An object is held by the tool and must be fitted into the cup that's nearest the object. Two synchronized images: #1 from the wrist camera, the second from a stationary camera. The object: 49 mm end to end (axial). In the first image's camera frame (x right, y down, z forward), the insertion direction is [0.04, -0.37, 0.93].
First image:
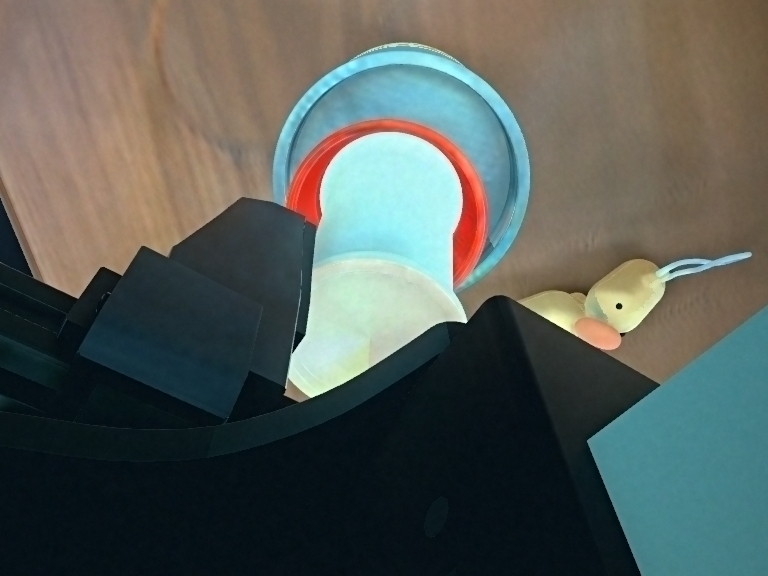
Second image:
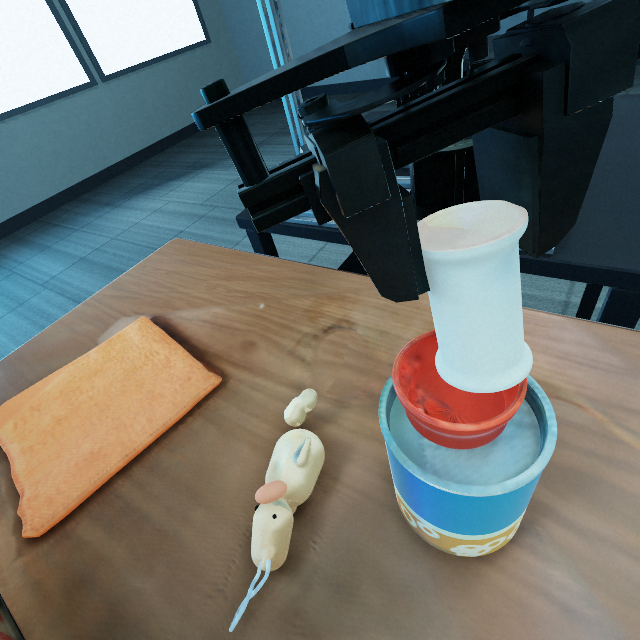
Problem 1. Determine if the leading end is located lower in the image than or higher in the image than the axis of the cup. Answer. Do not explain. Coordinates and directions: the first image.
higher

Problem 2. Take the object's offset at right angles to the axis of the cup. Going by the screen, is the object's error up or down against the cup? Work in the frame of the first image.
The error is up on the screen.

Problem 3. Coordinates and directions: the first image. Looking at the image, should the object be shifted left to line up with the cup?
Yes

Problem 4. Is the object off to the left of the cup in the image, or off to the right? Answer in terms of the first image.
It's off to the right.

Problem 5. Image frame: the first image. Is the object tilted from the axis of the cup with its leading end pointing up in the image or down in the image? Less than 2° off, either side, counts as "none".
up

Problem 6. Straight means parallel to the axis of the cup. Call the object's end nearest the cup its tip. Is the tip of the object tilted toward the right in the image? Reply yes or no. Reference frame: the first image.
yes

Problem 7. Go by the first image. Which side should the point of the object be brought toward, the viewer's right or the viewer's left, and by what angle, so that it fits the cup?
The viewer's left, 2°
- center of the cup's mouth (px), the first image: (386,224)
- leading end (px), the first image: (391,198)
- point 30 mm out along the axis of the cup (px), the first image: (381,268)
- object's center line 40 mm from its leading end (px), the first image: (374,309)
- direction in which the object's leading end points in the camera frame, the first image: [0.07, -0.55, 0.83]
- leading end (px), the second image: (481,360)
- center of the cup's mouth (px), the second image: (455,371)
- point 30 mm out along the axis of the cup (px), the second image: (458,314)
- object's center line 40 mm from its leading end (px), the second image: (467,254)
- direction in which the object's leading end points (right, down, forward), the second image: [0.32, 0.79, 0.51]
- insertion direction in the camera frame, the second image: [0.22, 0.71, 0.67]
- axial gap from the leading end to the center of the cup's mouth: 15 mm
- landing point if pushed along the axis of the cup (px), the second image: (478,387)
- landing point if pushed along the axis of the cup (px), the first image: (392,182)
